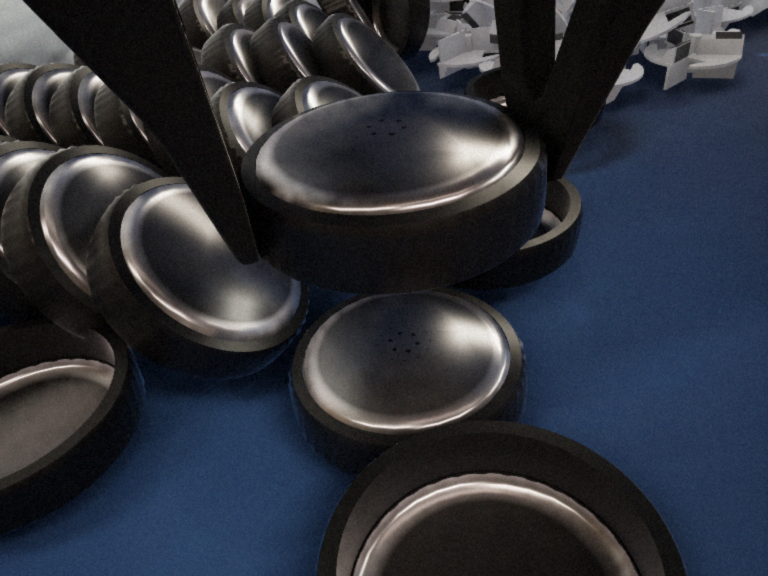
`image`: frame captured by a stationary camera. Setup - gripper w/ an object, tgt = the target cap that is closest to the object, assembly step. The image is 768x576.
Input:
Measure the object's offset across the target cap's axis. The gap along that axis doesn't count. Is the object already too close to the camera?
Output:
Yes

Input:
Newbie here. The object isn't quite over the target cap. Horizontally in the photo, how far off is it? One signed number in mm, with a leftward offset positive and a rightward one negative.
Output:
-0.9 mm
